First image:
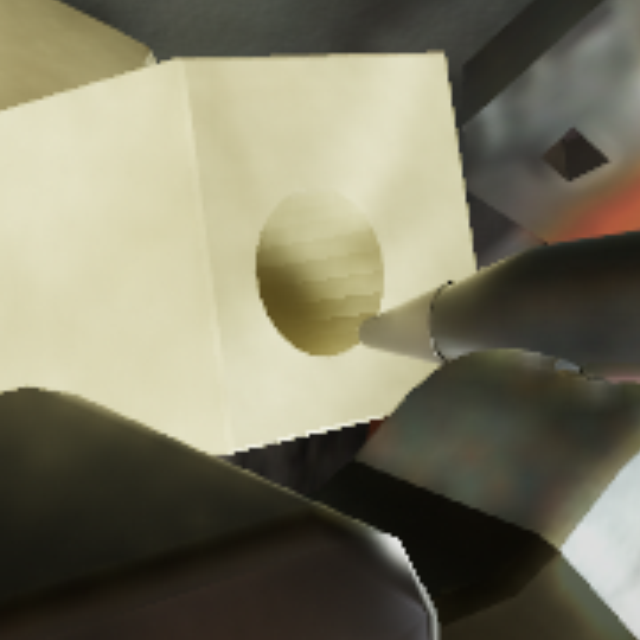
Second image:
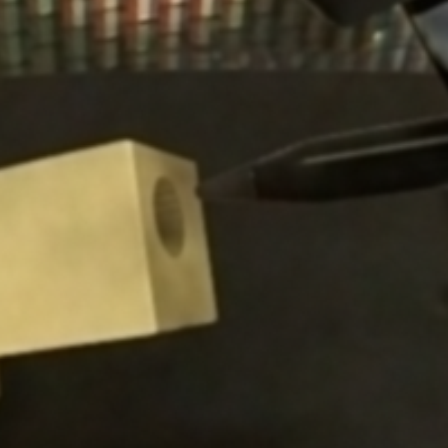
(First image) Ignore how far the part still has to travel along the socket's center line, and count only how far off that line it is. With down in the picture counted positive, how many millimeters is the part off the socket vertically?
5.4 mm
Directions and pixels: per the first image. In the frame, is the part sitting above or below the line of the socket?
Below
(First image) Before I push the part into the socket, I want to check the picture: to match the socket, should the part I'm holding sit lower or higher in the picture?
higher
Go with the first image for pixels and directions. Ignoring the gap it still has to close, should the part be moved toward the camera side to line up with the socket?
No
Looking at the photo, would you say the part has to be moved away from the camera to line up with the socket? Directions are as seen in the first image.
Yes
